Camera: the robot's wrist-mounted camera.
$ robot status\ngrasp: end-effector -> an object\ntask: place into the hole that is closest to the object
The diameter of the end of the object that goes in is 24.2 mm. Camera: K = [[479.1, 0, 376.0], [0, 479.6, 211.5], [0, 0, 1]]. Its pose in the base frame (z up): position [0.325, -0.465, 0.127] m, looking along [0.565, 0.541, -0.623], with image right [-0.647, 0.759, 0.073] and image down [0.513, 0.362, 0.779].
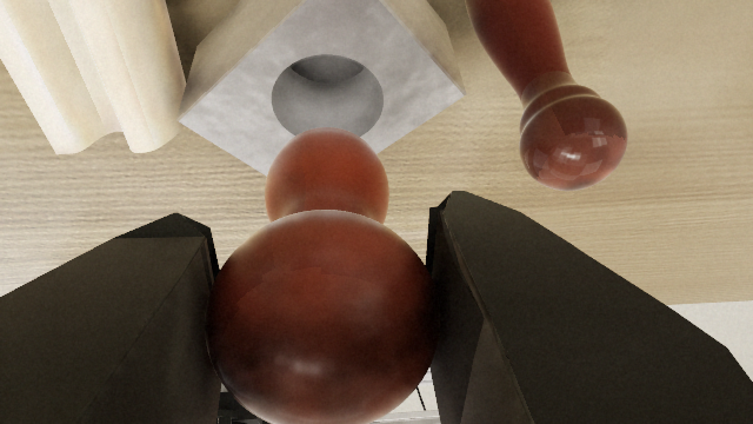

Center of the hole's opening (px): [328, 103]
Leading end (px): [328, 180]
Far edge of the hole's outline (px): [328, 144]
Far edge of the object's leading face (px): [328, 229]
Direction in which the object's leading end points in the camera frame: [-0.08, -0.43, 0.90]
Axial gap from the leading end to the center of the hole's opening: 25.3 mm
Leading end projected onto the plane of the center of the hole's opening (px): [327, 103]

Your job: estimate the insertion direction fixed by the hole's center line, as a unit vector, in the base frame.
[0.00, 0.00, -1.00]

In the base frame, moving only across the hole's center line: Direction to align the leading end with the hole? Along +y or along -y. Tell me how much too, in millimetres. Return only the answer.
+y, 0.3 mm

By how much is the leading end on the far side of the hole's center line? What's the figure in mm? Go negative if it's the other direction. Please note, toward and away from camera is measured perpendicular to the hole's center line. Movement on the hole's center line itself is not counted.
-0.1

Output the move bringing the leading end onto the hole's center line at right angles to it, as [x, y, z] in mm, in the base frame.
[-0.1, 0.3, 0.0]

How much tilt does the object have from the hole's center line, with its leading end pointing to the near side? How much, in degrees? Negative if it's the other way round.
-25.9

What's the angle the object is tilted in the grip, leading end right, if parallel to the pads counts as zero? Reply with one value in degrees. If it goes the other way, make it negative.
-0.2
